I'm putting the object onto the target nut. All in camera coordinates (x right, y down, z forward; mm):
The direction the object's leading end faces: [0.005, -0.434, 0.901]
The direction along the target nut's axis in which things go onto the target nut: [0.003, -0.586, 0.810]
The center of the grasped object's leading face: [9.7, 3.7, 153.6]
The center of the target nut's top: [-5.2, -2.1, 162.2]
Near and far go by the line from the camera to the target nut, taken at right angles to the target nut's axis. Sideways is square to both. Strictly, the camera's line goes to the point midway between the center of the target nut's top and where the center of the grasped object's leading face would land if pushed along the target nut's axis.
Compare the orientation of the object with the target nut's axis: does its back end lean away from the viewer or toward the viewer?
toward

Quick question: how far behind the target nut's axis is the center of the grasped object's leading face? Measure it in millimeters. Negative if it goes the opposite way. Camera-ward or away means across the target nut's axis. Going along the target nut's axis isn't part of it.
0.0

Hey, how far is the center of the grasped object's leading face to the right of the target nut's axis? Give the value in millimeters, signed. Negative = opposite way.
15.0
